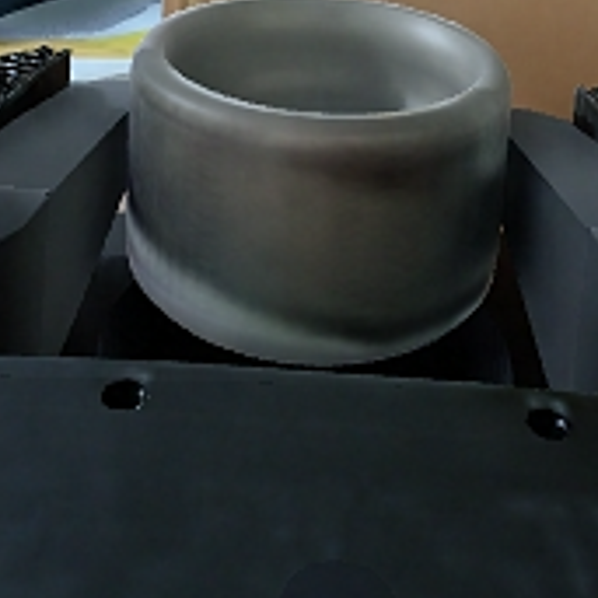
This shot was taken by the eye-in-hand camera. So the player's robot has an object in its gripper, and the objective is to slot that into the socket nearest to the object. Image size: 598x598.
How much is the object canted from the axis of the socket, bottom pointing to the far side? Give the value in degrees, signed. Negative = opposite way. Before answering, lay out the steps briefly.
Bottom at (311, 250)
30 mm back along its center line: (323, 82)
If it were straight, that would be at (325, 80)
The difference has a component of 1.4 px to the near side
At about 2.19 px/mm, that's 1.4 / 2.19 = 0.6 mm
Its upper end leans asin(0.6 / 30) = 1° that way, so its bottom points to the far side
Answer: 1

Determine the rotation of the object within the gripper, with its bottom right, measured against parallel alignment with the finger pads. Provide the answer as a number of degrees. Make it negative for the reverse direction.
1

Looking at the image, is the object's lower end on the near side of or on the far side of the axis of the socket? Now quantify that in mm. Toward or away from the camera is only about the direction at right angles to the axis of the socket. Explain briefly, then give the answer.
Bottom at (311, 250), socket at (306, 338)
Gap along the axis ≈ 5.8 mm
Pushed straight in, it lands at (309, 282)
Its miss has a component of 55.7 px to the far side
Scale that way ≈ 3.77 px/mm
Offset = 55.7 / 3.77 = 14.8 mm
Answer: Far side, 14.8 mm

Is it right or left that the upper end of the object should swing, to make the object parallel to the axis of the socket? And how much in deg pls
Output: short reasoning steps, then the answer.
Bottom at (311, 250)
30 mm back along its center line: (323, 82)
If it were straight, that would be at (325, 80)
The difference has a component of 1.6 px left
At about 6.01 px/mm, that's 1.6 / 6.01 = 0.3 mm
Its upper end leans asin(0.3 / 30) = 1° that way, so its bottom points right
Answer: Right, 1 degree
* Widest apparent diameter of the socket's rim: 415 px
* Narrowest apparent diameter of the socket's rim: 275 px
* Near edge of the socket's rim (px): (293, 508)
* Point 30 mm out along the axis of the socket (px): (321, 153)
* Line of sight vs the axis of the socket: 55 degrees
